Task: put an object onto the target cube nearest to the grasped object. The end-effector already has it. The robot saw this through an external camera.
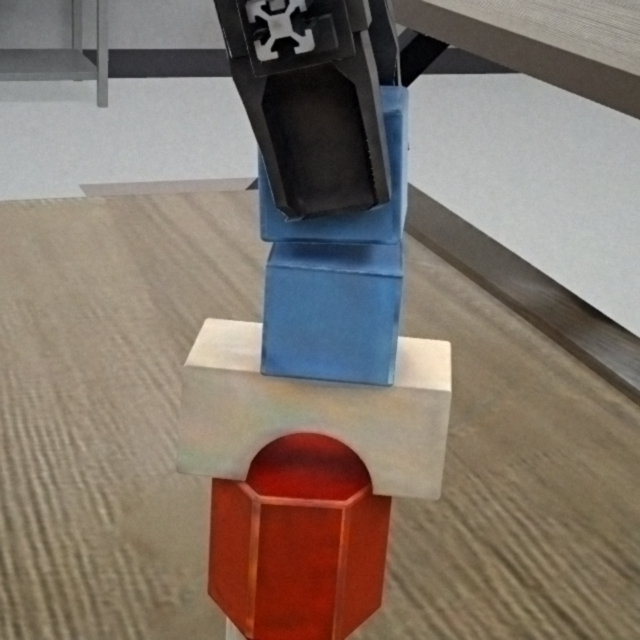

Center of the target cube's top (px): [338, 247]
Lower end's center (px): [335, 225]
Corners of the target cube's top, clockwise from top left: [278, 222], [405, 232], [404, 275], [263, 263]
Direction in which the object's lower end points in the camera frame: [0.01, 0.93, 0.36]
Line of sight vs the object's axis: 73°
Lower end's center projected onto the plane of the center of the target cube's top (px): [334, 246]
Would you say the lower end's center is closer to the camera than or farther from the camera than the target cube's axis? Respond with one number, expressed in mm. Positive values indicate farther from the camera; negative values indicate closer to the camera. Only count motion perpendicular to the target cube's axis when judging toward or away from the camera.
1
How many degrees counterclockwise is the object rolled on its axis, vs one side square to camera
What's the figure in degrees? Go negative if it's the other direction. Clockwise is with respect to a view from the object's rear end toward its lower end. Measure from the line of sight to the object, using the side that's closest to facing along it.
-6
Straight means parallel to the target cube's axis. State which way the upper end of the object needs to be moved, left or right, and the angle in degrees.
Right, 4 degrees
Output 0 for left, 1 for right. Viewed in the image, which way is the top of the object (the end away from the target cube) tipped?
0
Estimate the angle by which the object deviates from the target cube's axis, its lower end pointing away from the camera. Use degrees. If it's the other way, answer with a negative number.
-1
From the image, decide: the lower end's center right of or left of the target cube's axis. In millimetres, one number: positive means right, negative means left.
-1
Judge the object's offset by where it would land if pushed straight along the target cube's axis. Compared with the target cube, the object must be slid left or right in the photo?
Right
